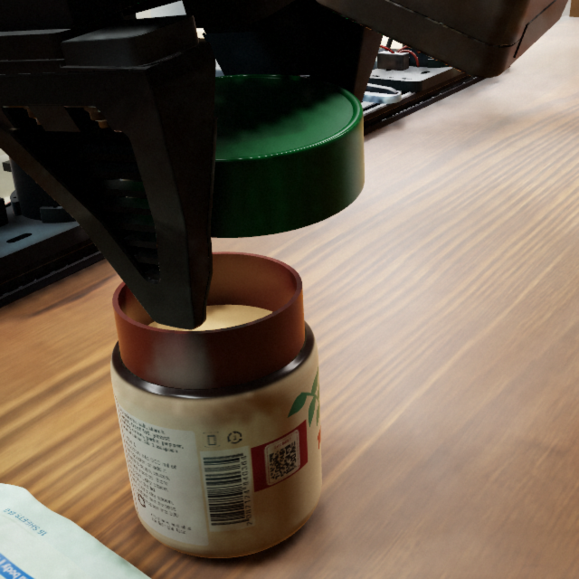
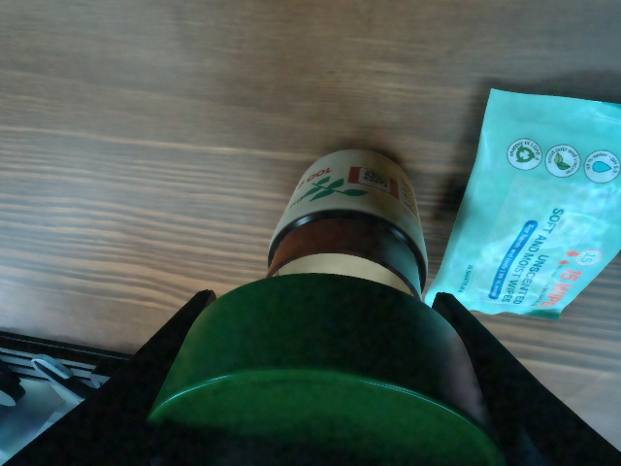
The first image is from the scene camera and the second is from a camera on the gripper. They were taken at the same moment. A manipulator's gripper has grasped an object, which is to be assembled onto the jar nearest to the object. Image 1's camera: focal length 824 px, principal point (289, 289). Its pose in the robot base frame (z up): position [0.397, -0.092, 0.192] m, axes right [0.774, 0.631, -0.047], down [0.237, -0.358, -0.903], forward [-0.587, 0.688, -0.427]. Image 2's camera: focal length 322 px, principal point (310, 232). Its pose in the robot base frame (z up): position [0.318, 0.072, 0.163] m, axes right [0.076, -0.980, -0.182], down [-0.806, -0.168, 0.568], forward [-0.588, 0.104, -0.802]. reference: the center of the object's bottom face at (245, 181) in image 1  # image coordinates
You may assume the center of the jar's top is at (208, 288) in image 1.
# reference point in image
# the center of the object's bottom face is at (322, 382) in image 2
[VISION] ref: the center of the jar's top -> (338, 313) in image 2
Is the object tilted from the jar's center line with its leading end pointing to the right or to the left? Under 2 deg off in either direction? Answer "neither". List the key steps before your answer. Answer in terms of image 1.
Leading end at (245, 181)
20 mm back along its center line: (239, 113)
If it were straight, that would be at (240, 110)
The difference has a component of 0.9 px to the left
At about 3.7 px/mm, that's 0.9 / 3.7 = 0.2 mm
Its rear end leans asin(0.2 / 20) = 1° that way, so its leading end points to the right
So: neither
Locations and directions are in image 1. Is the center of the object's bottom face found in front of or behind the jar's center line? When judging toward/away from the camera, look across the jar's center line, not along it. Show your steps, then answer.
Image 1: leading end at (245, 181), jar at (208, 288)
Image 2: leading end at (322, 382), jar at (338, 313)
Let g be the gap along the axis, d the offset away from image 1's camera, and s the offset to the right in image 1
s ≈ 13.6 mm
In image 1 it looks 28.9 mm out along the axis: 0.91 g + 0.42 d - 0.01 s = 28.9
In image 2 it looks -1.3 mm across the axis (right is positive): -0.73 d - 0.69 s = -1.3
Solving: g = 37.0 mm, d = -11.1 mm
So: In front
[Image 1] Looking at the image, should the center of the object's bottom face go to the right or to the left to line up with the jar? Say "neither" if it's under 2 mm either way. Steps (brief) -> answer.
Leading end at (245, 181), jar at (208, 288)
Gap along the axis ≈ 37.1 mm
Pushed straight on, it lands at (253, 299)
Its miss has a component of 44.6 px to the right
Scale that way ≈ 3.27 px/mm
Offset = 44.6 / 3.27 = 13.6 mm
So: Left
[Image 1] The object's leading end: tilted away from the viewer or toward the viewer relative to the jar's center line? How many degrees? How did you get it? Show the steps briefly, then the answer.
Leading end at (245, 181)
20 mm back along its center line: (239, 113)
If it were straight, that would be at (240, 110)
The difference has a component of 2.0 px toward the viewer
At about 0.86 px/mm, that's 2.0 / 0.86 = 2.3 mm
Its rear end leans asin(2.3 / 20) = 7° that way, so its leading end points away from the viewer
So: 7 deg away
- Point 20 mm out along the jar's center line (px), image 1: (202, 228)
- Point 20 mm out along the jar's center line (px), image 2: (330, 362)
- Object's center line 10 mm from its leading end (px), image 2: (319, 425)
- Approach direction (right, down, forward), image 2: [0.18, -0.57, 0.80]
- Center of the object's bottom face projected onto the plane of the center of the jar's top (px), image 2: (339, 277)
